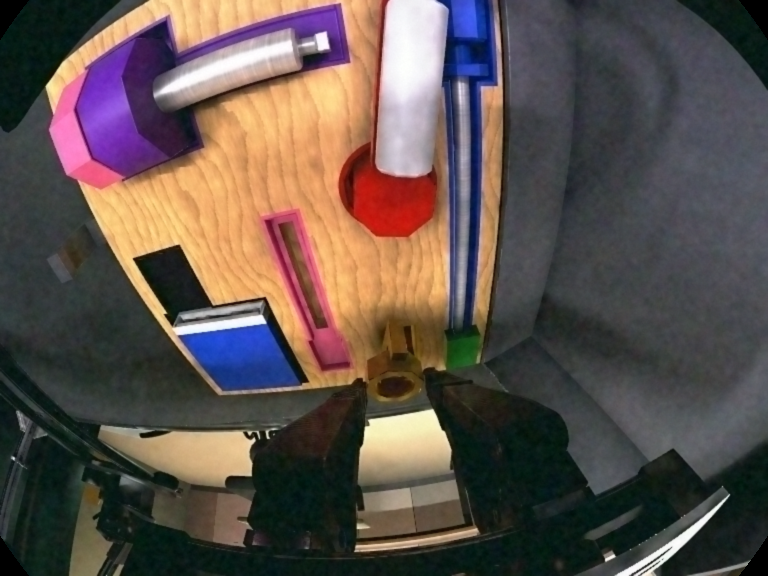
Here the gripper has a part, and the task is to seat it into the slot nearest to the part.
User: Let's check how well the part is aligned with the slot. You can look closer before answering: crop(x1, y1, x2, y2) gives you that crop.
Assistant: crop(310, 260, 460, 410)
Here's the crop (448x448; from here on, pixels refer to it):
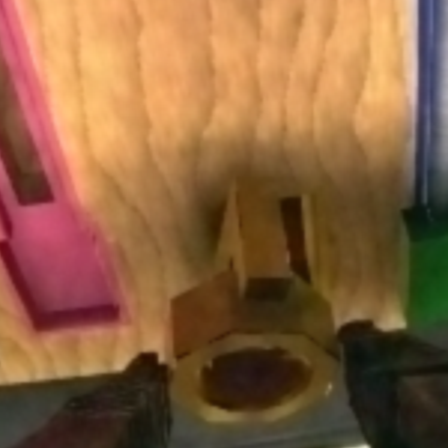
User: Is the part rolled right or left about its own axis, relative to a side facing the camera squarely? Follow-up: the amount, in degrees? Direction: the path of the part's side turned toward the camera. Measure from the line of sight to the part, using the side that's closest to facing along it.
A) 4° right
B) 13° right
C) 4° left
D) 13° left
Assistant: B
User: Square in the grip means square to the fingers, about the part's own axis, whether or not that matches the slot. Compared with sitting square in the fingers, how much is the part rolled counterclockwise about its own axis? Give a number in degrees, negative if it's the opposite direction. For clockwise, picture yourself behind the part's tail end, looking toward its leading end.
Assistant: -12
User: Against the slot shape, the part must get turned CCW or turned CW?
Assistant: CCW
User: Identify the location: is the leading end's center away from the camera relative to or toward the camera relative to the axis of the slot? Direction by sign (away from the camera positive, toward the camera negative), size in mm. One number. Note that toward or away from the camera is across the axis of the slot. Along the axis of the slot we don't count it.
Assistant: -10
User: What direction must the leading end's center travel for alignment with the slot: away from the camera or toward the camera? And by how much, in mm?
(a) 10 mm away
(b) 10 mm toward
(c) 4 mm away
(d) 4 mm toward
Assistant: a
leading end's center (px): (237, 247)
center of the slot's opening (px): (292, 269)
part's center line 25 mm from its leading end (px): (251, 365)
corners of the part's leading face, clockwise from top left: (233, 173), (275, 175), (240, 310), (204, 309)
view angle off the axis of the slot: 52°
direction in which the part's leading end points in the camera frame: [-0.08, -0.63, 0.78]
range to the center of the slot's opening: 17.4 cm
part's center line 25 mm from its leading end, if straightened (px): (253, 366)
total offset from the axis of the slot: 14 mm
